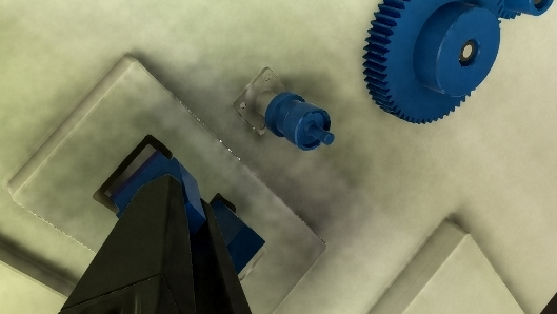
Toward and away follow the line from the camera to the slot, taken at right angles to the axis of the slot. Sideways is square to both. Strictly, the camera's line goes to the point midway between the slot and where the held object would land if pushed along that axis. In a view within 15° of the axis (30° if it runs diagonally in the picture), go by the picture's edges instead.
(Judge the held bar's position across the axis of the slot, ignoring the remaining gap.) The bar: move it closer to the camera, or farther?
Farther
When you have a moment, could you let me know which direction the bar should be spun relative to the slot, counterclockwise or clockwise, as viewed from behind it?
Counterclockwise
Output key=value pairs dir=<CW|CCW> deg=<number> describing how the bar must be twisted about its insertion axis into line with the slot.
dir=CCW deg=5.1
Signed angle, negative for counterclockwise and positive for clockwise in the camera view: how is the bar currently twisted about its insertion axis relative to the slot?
5.1°
